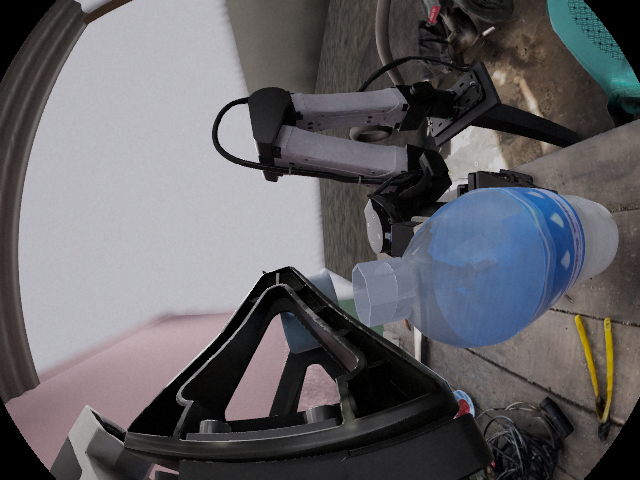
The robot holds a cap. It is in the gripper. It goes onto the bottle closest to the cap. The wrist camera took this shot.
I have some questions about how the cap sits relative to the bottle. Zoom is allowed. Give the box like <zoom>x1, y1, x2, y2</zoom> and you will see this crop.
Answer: <zoom>260, 230, 390, 360</zoom>
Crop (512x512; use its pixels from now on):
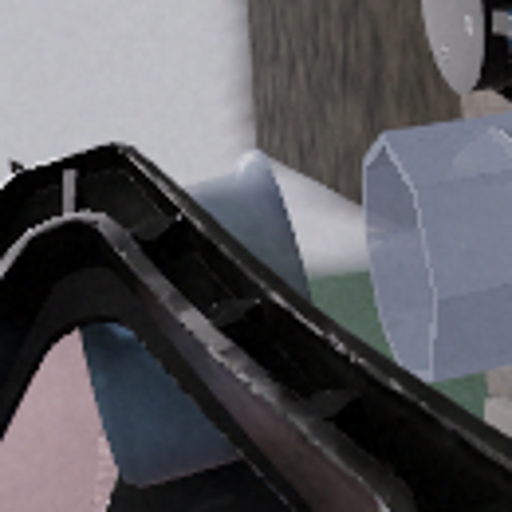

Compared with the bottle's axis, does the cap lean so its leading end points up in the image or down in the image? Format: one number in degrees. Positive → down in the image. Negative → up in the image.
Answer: -5.4

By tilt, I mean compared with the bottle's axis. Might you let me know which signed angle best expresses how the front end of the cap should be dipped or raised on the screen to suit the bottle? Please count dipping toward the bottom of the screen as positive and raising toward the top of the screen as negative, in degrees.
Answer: +5.4°

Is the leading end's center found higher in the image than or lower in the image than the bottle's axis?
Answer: Lower

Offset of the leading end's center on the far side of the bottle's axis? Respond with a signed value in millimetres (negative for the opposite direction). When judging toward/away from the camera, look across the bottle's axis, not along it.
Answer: 2.1

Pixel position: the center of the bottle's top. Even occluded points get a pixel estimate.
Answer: (394, 262)

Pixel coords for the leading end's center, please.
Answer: (289, 299)

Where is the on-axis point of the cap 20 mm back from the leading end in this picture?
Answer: (106, 340)

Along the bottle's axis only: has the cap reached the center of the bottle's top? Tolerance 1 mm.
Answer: No

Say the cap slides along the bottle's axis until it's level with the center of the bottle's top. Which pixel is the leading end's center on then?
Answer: (393, 283)

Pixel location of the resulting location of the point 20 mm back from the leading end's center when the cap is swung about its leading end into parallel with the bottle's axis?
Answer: (103, 322)

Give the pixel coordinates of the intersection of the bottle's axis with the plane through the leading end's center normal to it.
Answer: (289, 278)
